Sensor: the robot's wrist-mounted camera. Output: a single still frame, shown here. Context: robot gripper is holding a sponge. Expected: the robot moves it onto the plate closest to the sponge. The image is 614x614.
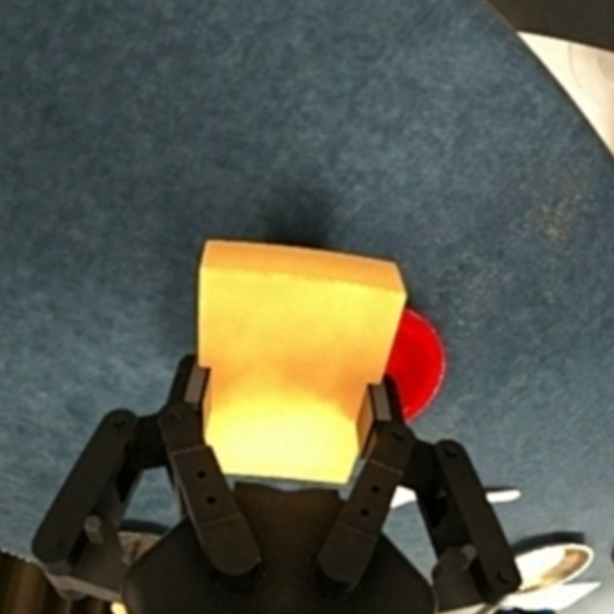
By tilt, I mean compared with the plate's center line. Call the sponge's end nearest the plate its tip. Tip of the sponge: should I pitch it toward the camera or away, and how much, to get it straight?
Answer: Toward, 4°

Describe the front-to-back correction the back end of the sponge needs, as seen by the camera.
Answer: Leaning away from the camera

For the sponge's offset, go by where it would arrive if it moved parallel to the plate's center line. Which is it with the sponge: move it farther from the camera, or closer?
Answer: Move it farther from the camera, 33 mm.

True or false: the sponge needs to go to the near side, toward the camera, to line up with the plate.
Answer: False

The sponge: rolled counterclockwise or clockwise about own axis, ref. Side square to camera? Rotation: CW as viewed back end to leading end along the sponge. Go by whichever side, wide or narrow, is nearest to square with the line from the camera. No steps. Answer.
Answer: Clockwise

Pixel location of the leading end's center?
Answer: (288,359)

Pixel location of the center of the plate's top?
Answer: (348,377)

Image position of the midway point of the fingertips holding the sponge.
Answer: (287,371)

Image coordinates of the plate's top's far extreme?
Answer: (348,439)

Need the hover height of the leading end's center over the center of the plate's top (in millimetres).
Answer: 22

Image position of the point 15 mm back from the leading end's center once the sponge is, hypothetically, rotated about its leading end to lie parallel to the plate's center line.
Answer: (287,384)

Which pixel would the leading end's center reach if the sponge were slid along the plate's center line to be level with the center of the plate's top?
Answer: (289,328)
